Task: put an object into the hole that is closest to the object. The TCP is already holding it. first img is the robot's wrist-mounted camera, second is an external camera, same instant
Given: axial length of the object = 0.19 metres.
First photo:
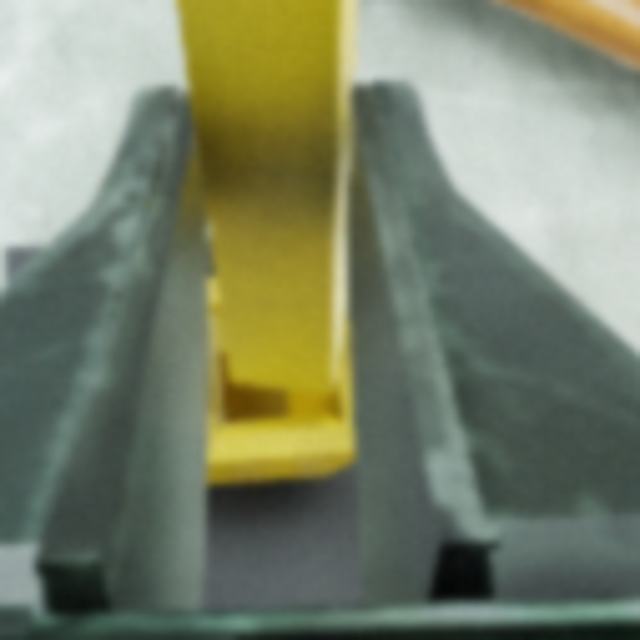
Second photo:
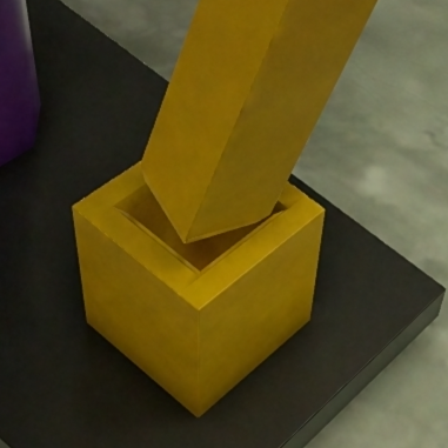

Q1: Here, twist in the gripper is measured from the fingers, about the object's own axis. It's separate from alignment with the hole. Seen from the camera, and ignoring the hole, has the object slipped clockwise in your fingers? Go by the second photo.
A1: Yes
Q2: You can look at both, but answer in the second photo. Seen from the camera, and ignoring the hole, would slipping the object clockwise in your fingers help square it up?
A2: No
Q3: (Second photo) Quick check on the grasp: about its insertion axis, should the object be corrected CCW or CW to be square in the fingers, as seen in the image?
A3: CCW
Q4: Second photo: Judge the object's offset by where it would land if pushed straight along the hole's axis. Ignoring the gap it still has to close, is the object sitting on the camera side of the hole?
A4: Yes
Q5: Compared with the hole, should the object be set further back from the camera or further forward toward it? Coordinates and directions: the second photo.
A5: Further back
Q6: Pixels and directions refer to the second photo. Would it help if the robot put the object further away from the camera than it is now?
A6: Yes
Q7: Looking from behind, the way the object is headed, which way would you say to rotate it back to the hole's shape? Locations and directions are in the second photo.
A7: Counterclockwise.
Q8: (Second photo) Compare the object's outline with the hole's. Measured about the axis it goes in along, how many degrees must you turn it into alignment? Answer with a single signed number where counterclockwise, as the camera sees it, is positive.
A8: +15 degrees
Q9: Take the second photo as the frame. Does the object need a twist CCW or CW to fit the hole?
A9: It needs a 15° twist CCW.
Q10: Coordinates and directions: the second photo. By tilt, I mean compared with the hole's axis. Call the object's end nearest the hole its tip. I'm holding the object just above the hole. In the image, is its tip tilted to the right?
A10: No
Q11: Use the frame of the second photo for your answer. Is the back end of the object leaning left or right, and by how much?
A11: Right, 15°
